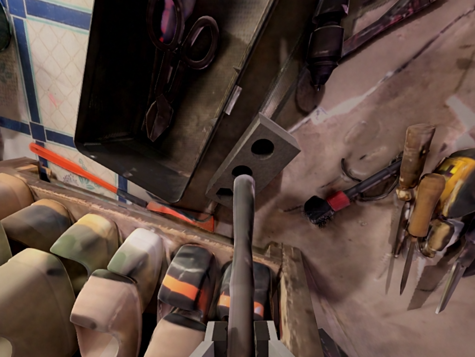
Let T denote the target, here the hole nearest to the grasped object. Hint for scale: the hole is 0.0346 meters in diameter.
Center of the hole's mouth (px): (242, 174)
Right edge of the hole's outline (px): (252, 174)
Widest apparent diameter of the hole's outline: 21 px
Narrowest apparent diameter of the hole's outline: 17 px
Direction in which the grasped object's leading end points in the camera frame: [0.04, -0.65, 0.76]
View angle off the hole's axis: 35.4°
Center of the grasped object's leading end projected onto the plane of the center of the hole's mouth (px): (244, 174)
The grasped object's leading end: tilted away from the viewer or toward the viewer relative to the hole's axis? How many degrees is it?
Toward, 4.0°
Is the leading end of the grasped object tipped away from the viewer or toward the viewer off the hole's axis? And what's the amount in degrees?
Toward, 4.0°
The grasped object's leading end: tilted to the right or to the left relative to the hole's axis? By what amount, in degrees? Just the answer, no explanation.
Left, 0.4°
